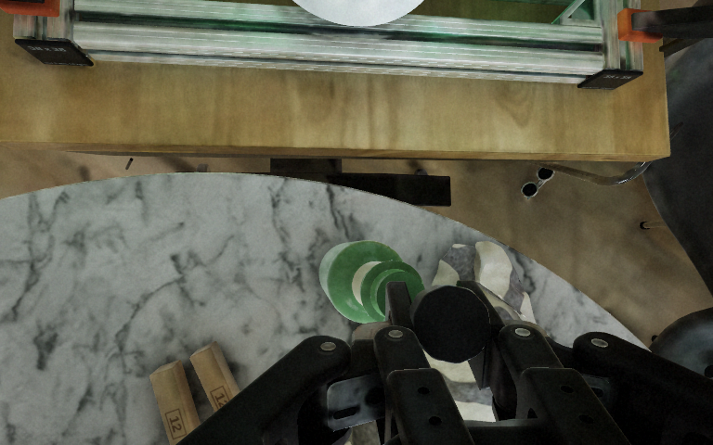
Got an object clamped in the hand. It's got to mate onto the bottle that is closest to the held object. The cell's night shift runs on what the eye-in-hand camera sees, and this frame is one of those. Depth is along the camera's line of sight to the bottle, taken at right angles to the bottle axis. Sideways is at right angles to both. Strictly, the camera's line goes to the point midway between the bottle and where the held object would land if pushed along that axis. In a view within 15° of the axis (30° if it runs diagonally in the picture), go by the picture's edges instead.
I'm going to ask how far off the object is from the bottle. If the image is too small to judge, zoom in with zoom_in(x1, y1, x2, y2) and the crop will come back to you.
zoom_in(350, 250, 500, 400)
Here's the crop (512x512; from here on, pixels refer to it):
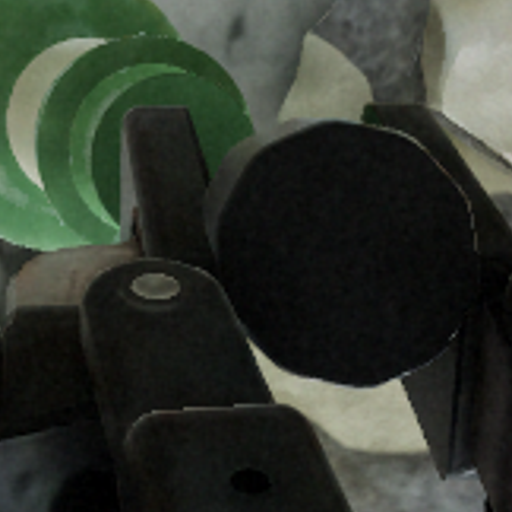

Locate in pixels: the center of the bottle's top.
(175, 160)

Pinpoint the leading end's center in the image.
(314, 238)

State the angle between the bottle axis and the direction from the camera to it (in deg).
15

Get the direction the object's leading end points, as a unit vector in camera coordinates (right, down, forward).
[0.01, 0.11, 0.99]

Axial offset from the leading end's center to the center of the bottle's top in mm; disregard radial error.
Can't tell exactly when looking along the axis: about 26 to 45 mm. A side view would settle it.

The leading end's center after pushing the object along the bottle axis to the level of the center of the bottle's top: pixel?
(223, 193)

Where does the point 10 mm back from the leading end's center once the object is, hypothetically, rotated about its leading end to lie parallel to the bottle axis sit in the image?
(351, 256)

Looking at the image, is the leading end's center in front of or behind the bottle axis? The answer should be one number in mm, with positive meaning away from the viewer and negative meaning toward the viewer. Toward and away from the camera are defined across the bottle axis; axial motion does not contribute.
6.7

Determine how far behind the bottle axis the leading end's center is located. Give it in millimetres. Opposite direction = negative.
6.7

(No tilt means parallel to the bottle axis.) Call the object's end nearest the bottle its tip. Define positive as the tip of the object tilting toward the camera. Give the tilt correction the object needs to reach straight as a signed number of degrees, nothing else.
8
